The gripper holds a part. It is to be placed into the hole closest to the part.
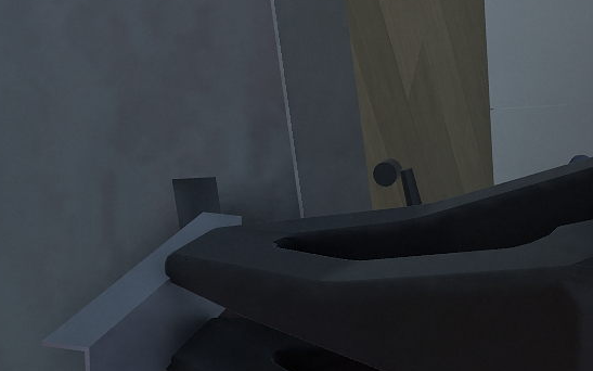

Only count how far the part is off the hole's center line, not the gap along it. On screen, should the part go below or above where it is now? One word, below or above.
above
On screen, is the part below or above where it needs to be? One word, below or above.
below
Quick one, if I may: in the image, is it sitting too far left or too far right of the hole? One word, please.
right
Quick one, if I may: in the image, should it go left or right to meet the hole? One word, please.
left
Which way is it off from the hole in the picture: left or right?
Right
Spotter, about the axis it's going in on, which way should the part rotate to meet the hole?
Counterclockwise
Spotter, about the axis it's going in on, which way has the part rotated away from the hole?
Clockwise
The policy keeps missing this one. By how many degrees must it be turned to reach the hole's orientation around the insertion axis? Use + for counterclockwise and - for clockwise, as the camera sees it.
8.2°
